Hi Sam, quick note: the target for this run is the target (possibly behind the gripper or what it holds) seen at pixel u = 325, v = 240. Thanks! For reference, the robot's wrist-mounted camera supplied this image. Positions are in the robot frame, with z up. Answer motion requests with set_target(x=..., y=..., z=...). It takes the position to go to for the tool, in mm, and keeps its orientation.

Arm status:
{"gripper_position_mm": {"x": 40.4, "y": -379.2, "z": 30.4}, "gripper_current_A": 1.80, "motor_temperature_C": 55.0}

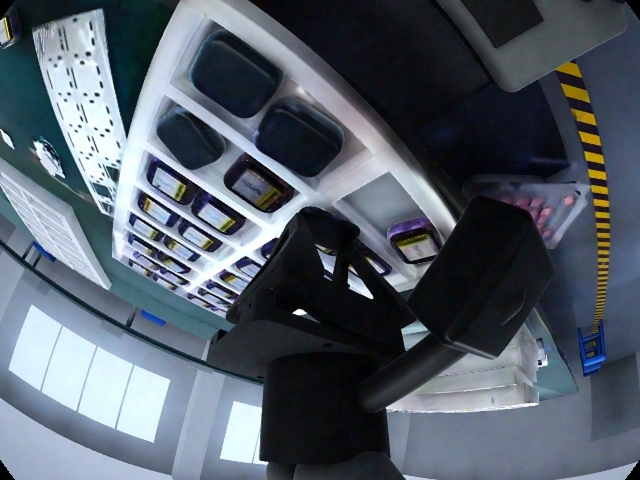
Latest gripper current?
1.80 A
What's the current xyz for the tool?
{"x": 40.4, "y": -379.2, "z": 30.4}
